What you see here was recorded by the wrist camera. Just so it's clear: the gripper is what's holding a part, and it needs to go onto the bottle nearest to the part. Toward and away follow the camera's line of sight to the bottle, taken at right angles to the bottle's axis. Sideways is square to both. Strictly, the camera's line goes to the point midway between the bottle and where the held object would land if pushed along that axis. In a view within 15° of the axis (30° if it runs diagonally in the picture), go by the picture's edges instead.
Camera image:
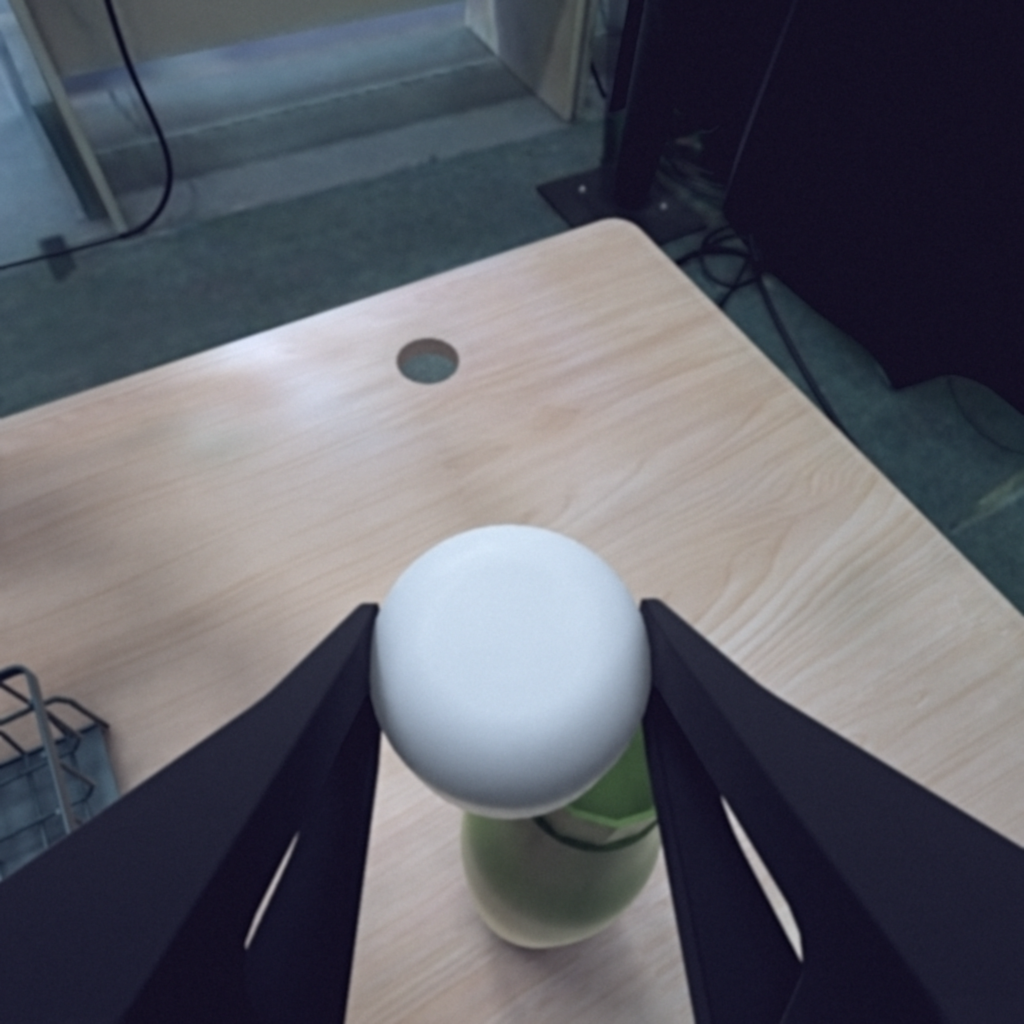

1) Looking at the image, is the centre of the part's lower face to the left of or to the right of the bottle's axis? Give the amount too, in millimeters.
left, 21.5 mm
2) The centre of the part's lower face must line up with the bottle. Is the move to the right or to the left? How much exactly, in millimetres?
right, 21.5 mm
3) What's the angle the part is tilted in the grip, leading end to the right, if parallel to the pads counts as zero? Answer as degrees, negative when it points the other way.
-1
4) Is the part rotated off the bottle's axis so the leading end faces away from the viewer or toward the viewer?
away
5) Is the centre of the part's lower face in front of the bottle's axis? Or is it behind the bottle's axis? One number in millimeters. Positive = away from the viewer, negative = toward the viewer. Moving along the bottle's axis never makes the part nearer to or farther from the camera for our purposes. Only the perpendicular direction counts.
-10.3
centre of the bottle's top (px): (609, 735)
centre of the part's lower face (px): (509, 686)
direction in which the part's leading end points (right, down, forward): [-0.02, 0.44, 0.90]
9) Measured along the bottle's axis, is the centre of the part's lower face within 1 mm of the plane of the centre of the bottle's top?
no
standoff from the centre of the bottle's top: 34.8 mm
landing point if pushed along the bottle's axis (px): (501, 739)
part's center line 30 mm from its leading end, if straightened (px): (519, 617)
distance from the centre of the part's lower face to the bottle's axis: 23.9 mm
